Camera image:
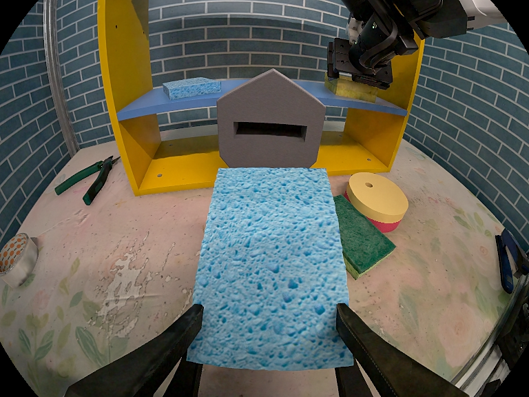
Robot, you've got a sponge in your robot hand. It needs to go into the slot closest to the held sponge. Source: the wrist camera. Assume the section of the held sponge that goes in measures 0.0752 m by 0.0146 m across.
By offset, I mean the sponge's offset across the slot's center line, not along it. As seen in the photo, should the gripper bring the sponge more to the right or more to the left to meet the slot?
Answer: It should bring it more to the left.
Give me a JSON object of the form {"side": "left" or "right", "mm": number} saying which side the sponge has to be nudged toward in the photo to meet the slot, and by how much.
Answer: {"side": "left", "mm": 2.0}
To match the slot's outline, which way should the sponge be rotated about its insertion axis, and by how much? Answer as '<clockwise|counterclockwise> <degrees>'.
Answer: clockwise 4
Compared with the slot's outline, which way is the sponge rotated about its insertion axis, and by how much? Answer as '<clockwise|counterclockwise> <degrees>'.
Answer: counterclockwise 4
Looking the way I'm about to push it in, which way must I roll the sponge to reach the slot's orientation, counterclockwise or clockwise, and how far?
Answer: Clockwise, 4°.
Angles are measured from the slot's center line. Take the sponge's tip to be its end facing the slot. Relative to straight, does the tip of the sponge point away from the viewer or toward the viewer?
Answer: toward
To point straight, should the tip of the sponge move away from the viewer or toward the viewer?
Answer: away
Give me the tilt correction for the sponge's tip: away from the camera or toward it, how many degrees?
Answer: Away from the camera, 13°
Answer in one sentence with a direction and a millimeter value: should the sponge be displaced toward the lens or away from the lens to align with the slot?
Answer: It should be displaced 4.3 mm away from the lens.
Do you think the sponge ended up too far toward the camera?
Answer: Yes
